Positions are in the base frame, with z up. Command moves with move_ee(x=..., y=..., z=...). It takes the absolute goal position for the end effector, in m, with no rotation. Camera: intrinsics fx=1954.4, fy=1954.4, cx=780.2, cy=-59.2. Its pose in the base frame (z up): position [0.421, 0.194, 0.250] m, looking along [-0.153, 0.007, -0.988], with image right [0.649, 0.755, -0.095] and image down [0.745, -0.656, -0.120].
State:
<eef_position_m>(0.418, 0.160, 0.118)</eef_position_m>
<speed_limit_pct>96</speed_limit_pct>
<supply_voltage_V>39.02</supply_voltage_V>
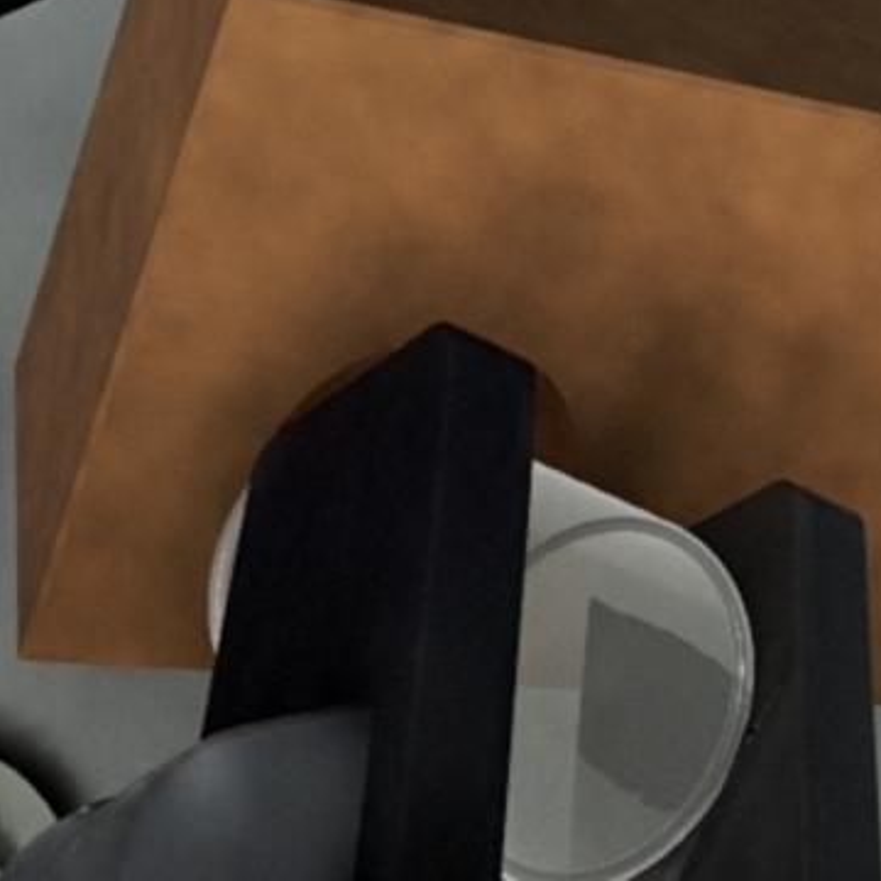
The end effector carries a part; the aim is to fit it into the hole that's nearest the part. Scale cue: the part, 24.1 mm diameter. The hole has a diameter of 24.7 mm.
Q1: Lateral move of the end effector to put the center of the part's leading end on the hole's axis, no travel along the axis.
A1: move_ee(x=0.420, y=0.165, z=0.116)
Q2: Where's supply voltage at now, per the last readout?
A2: 39.02 V
